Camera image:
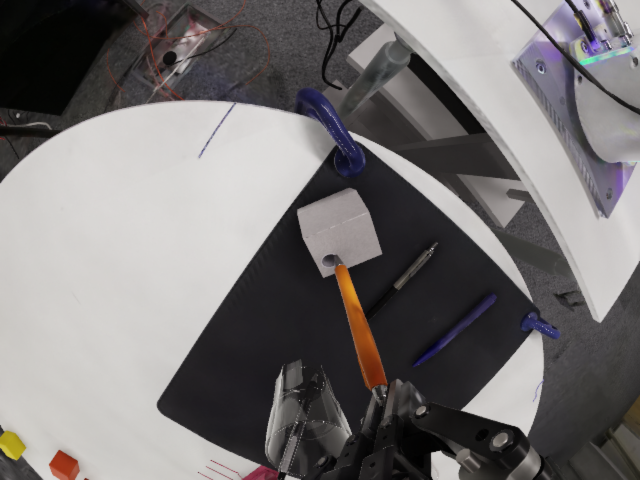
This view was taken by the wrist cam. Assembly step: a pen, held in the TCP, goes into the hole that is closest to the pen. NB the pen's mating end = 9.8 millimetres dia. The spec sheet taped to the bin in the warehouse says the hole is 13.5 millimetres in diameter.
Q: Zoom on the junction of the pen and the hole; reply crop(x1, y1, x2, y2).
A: crop(290, 210, 390, 310)
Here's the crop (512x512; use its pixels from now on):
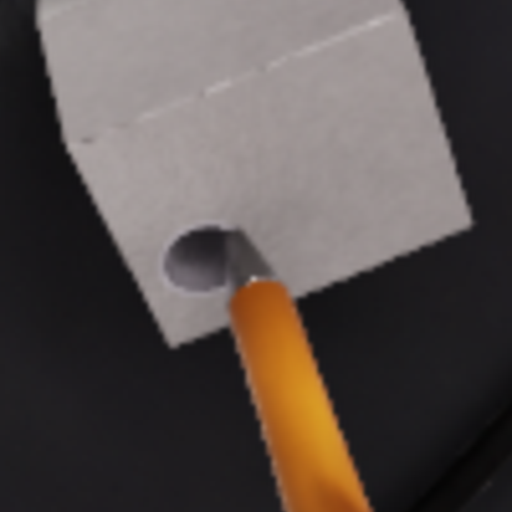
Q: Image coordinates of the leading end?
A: (235, 232)
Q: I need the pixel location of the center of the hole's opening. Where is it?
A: (205, 259)
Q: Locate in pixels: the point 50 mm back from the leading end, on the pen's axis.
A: (308, 455)
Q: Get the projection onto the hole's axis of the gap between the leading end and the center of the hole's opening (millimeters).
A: 0.9 mm
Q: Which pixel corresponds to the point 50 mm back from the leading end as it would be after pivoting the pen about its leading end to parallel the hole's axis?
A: (314, 458)
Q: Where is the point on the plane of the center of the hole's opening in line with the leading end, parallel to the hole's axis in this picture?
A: (234, 229)
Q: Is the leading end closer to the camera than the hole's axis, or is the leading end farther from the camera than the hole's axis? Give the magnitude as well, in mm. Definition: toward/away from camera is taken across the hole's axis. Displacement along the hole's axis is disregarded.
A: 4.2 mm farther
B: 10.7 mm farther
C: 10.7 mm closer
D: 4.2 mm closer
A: D
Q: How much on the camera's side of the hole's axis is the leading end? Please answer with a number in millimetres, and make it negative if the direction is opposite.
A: 4.2
